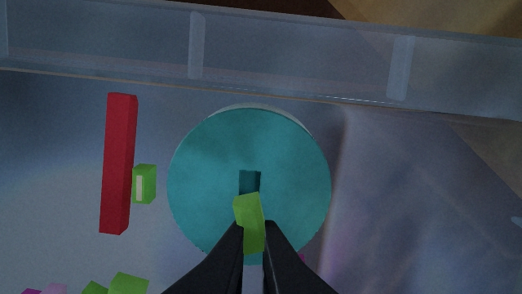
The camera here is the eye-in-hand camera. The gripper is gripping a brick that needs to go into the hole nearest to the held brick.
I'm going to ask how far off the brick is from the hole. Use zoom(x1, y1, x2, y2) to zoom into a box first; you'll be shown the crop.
zoom(170, 150, 300, 280)
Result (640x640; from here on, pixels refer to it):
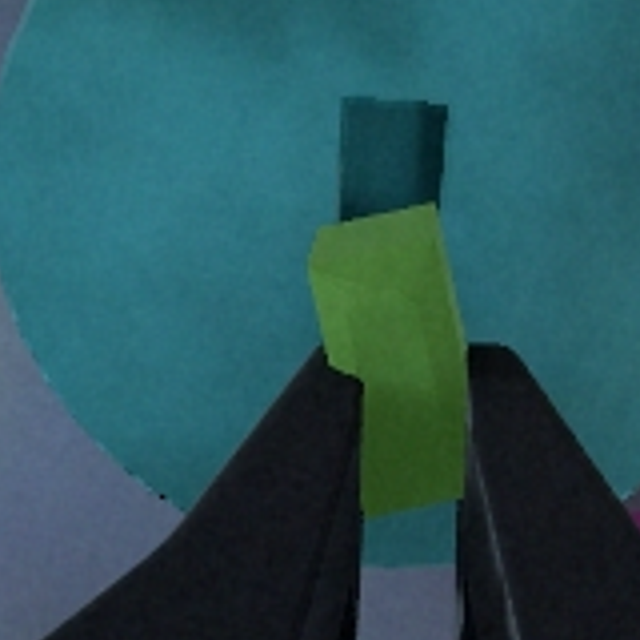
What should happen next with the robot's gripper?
Tilt the brick's rear end 6° to the far side, pivoting on its leading end. Twist it 17° clockwise, as seen from its rear end. Move the brick 2 mm left. Then guide it straight in.
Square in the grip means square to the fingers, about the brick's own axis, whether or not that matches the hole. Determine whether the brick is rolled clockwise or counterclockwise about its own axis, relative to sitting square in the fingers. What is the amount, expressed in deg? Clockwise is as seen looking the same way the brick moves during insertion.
15° counterclockwise
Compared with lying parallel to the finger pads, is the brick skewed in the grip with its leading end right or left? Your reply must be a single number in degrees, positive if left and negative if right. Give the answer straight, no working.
0
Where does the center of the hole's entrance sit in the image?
(388, 199)
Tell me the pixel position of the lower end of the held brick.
(402, 332)
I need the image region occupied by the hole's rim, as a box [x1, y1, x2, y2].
[329, 96, 448, 300]
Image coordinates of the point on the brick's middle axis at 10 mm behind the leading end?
(399, 382)
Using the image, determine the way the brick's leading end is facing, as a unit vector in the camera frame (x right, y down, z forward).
[-0.01, -0.10, 0.99]
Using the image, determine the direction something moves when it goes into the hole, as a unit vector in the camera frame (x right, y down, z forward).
[0.01, -0.20, 0.98]
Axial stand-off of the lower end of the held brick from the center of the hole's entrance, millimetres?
27 mm
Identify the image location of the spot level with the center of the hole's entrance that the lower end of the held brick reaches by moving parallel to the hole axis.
(415, 199)
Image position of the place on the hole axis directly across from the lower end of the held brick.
(369, 332)
